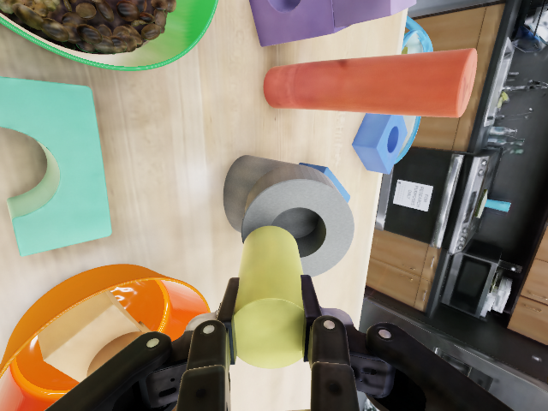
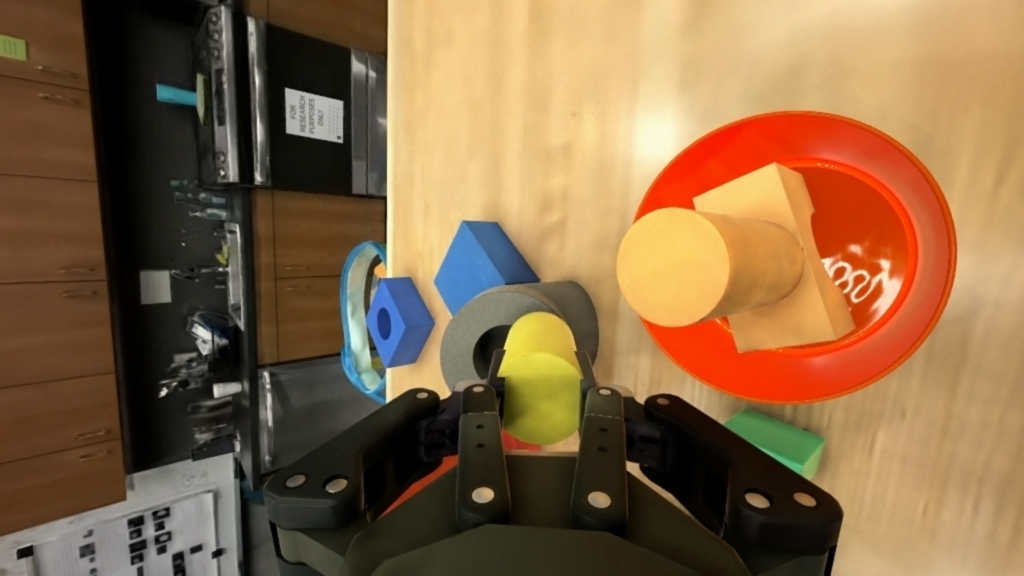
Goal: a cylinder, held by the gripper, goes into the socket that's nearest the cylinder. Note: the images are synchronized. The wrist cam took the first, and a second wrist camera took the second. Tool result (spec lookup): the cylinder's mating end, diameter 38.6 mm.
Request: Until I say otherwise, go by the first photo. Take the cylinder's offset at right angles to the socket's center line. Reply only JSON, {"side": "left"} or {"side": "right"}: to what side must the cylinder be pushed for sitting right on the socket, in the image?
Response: {"side": "right"}
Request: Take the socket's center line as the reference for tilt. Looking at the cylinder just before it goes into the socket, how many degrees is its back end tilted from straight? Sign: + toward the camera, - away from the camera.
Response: +3°
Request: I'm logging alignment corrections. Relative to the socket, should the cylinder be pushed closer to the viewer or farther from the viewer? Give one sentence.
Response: It should be pushed closer to the viewer.
